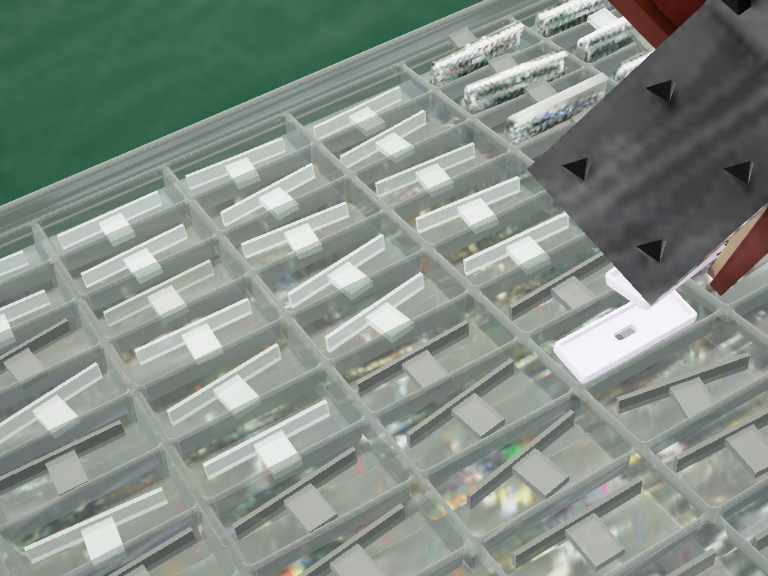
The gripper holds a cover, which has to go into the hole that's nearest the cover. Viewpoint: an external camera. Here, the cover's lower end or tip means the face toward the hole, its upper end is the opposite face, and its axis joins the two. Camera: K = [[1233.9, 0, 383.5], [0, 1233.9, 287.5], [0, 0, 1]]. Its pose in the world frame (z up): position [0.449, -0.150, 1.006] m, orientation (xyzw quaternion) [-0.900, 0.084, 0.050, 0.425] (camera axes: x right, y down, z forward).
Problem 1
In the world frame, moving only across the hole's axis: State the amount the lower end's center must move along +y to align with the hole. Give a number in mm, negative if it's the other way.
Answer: 0.4

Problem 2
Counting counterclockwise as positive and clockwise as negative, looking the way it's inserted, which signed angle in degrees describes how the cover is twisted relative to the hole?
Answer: 7°

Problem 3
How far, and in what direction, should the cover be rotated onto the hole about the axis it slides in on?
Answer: 7 degrees clockwise

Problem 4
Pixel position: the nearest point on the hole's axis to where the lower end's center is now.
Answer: (684, 251)

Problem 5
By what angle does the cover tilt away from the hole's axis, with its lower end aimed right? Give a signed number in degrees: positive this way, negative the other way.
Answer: 1

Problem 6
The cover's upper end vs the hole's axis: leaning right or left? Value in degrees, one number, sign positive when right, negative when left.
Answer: -1

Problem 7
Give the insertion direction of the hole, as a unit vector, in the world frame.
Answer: [0.00, 0.00, -1.00]

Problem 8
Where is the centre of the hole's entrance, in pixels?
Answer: (685, 374)

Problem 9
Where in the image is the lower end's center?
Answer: (686, 252)

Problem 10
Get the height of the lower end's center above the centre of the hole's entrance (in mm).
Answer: 36.5 mm

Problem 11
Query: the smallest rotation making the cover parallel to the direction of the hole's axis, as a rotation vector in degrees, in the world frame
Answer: [-6, 2, 0]

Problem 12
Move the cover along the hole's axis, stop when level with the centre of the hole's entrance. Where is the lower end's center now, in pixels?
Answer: (687, 375)

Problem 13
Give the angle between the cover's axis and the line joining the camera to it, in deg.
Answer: 44°

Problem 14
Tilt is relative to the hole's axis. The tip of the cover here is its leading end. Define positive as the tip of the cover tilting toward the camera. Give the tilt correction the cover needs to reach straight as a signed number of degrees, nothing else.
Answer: 6

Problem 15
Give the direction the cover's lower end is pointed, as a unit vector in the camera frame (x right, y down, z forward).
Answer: [0.19, 0.68, 0.71]

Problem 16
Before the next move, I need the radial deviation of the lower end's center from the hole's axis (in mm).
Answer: 0.5 mm
